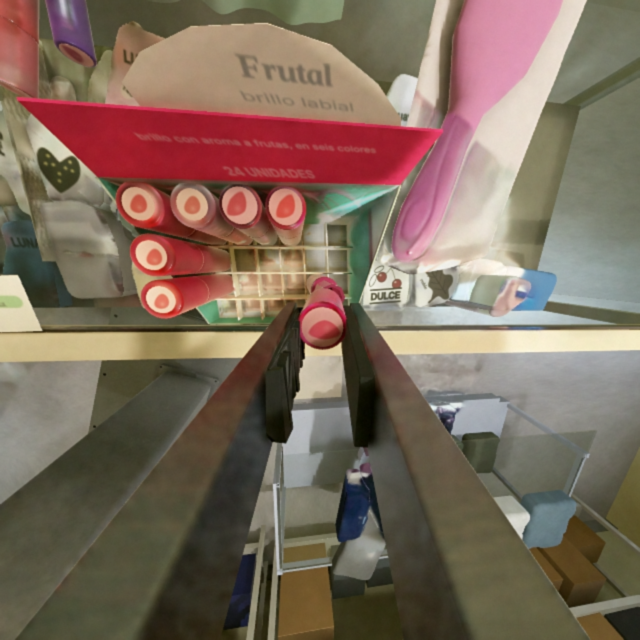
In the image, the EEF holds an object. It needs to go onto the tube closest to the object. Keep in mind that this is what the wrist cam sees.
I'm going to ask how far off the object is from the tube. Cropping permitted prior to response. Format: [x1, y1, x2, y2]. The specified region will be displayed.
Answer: [280, 250, 380, 350]
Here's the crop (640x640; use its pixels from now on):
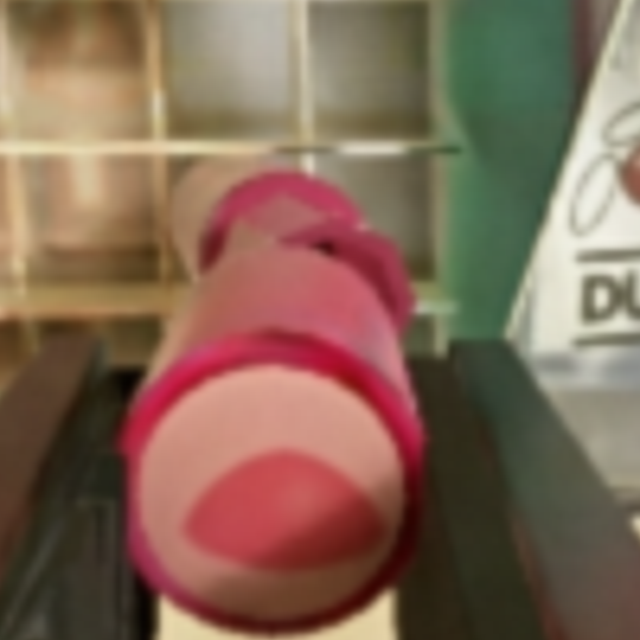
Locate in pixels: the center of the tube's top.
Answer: (333, 302)
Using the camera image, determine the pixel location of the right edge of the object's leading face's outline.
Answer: (396, 362)
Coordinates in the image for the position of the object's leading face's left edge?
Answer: (164, 359)
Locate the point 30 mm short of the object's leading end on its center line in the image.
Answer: (270, 495)
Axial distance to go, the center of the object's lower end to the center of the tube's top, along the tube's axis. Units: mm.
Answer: Hard to tell when looking along the axis: about 2 to 13 mm. A side view would help.
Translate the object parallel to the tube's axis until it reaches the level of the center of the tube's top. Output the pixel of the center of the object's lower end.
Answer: (273, 350)
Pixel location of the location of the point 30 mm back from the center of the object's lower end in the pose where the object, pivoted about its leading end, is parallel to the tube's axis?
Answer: (355, 467)
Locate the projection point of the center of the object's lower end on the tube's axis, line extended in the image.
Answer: (343, 311)
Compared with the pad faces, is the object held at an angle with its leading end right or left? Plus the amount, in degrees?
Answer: 0°
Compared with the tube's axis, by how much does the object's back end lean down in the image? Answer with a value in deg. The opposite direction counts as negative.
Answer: 3
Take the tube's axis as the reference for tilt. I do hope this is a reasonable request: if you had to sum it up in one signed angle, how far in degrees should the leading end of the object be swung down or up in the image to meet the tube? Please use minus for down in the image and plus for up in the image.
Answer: -3°
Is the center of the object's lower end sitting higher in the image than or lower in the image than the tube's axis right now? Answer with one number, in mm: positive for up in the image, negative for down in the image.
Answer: -3.6
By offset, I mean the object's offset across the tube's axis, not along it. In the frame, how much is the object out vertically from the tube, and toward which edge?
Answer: 3.6 mm, toward the bottom edge
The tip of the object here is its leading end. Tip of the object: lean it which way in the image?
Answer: Left
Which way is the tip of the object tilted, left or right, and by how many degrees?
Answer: Right, 8 degrees
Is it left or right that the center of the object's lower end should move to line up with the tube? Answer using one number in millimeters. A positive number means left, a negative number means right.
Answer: -4.6
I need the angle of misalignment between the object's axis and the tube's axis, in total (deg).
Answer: 9°
